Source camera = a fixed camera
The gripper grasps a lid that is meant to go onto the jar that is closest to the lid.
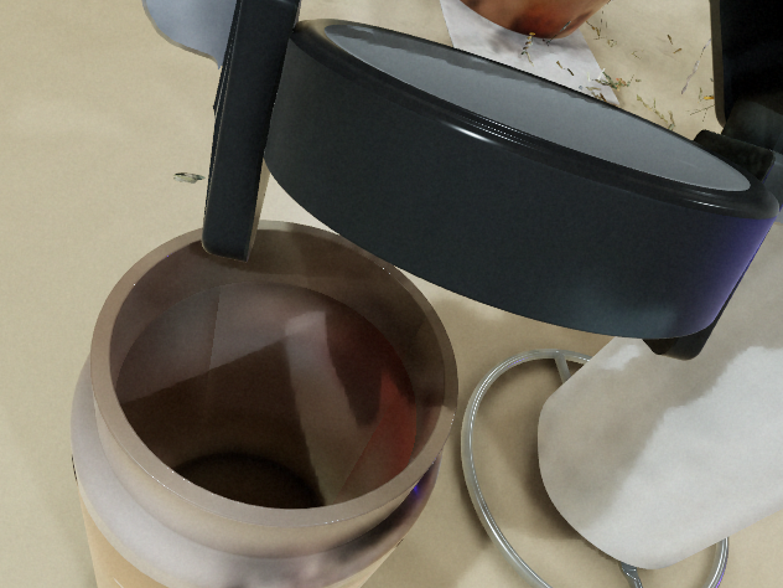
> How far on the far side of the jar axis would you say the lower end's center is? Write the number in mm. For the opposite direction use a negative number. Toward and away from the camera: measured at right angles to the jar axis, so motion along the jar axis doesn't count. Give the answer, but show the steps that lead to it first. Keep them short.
Lower end at (492, 207), jar at (291, 348)
Gap along the axis ≈ 35.0 mm
Pushed straight on, it lands at (422, 332)
Its miss has a component of 66.3 px to the far side
Scale that way ≈ 4.06 px/mm
Offset = 66.3 / 4.06 = 16.3 mm
Answer: +16.3
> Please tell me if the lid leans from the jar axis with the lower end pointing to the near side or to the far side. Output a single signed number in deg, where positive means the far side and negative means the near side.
-20
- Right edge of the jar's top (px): (456, 419)
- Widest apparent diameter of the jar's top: 372 px
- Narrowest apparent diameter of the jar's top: 305 px
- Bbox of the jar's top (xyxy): [90, 219, 459, 527]
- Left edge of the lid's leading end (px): (276, 130)
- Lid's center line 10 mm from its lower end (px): (516, 148)
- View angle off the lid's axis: 74°
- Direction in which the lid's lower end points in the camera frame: [-0.30, 0.83, 0.47]
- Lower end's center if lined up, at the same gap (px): (334, 209)
